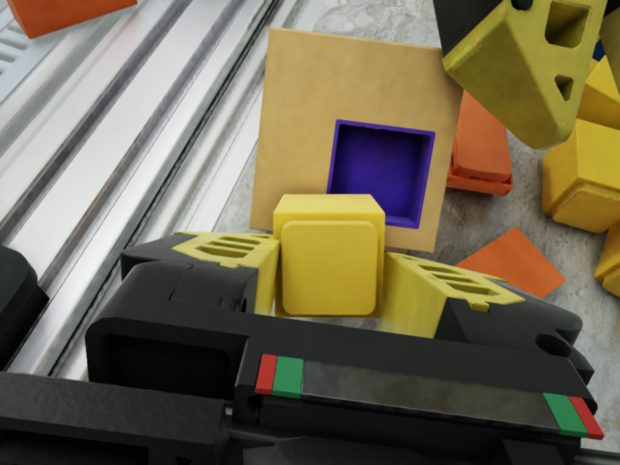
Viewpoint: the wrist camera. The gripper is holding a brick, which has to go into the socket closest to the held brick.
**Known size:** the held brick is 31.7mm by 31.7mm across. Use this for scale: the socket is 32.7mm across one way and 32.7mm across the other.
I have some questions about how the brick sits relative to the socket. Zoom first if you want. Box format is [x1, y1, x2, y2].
[140, 20, 520, 400]
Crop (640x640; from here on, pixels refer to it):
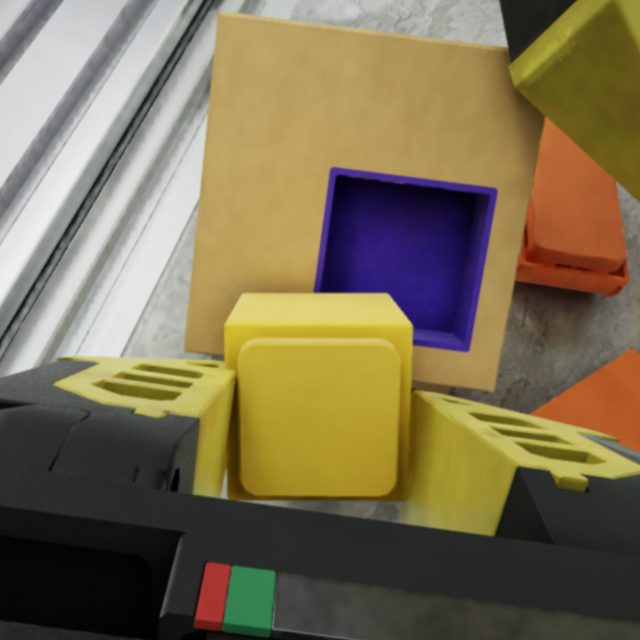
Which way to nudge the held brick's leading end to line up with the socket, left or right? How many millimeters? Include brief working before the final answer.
Leading end at (314,365), socket at (401,261)
Gap along the axis ≈ 2.7 mm
Pushed straight in, it lands at (315,362)
Its miss has a component of 84.3 px left
Scale that way ≈ 4.61 px/mm
Offset = 84.3 / 4.61 = 18.3 mm
Final answer: 18.3 mm right
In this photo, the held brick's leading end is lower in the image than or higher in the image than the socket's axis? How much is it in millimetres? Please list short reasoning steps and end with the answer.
Leading end at (314,365), socket at (401,261)
Gap along the axis ≈ 2.7 mm
Pushed straight in, it lands at (315,362)
Its miss has a component of 102.0 px down in the image
Scale that way ≈ 4.56 px/mm
Offset = 102.0 / 4.56 = 22.4 mm
Final answer: 22.4 mm lower
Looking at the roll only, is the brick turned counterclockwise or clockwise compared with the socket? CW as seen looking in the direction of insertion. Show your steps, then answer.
Across its leading end, its midline runs from (242,365) to (388,365)
Matched to the socket, that would run from (242,356) to (387,374)
So it's rolled about 7° counterclockwise
Final answer: counterclockwise
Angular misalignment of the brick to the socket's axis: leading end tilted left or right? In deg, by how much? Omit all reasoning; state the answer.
1° left
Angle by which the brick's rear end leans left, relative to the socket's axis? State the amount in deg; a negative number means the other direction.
-1
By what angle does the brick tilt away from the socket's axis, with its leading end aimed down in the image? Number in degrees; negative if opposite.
0
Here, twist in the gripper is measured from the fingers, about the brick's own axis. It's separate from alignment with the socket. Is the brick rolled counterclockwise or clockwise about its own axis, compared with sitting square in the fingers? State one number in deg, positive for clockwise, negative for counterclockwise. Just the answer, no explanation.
-8
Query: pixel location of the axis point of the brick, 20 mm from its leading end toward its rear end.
(316,388)
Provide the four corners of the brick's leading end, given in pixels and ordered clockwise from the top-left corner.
(241,293), (389,293), (386,435), (243,435)
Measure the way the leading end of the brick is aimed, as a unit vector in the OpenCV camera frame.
[0.02, -0.21, 0.98]
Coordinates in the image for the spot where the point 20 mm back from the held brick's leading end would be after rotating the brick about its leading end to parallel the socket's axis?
(314,387)
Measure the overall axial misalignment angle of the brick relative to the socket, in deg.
1
